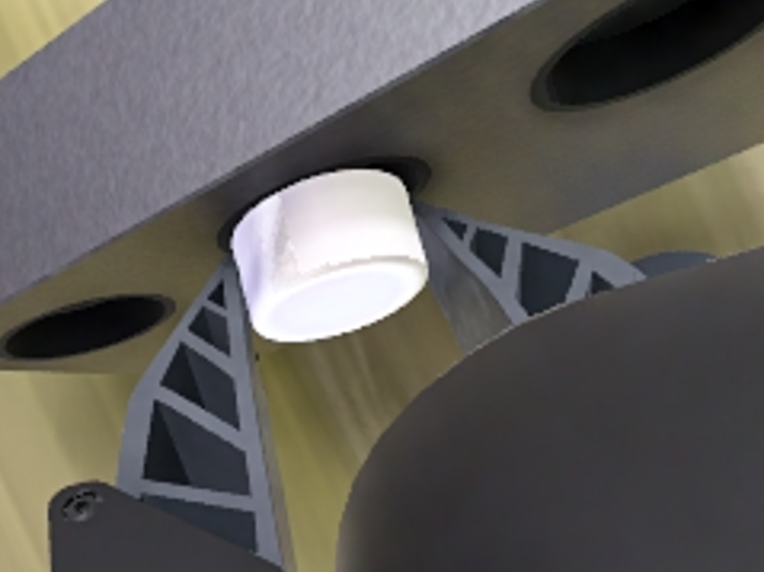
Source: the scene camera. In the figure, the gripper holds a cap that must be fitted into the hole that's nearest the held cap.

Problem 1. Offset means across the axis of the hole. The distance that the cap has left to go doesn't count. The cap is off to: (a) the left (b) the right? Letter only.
a

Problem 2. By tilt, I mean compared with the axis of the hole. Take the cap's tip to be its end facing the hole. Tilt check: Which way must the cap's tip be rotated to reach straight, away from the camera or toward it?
The tip must be rotated 8° toward the camera.

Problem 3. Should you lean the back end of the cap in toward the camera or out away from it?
away

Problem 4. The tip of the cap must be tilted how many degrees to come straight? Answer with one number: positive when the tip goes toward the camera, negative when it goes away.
+8°

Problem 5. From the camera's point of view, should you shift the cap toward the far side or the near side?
The far side

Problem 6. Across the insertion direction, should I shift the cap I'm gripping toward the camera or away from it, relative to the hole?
I should shift it away from the camera.
